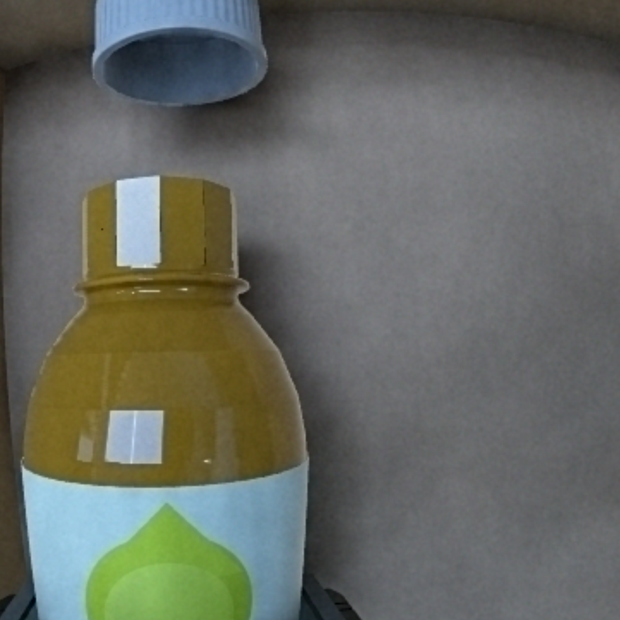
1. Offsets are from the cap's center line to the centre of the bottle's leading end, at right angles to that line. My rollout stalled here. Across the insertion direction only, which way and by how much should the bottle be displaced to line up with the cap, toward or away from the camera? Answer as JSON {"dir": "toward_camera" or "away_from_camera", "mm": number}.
{"dir": "toward_camera", "mm": 3.0}

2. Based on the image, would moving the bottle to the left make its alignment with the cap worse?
Yes

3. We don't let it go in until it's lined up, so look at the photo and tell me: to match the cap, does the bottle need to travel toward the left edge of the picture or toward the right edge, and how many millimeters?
Toward the right edge, 6.0 mm

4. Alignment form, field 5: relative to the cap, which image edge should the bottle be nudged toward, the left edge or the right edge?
Right edge
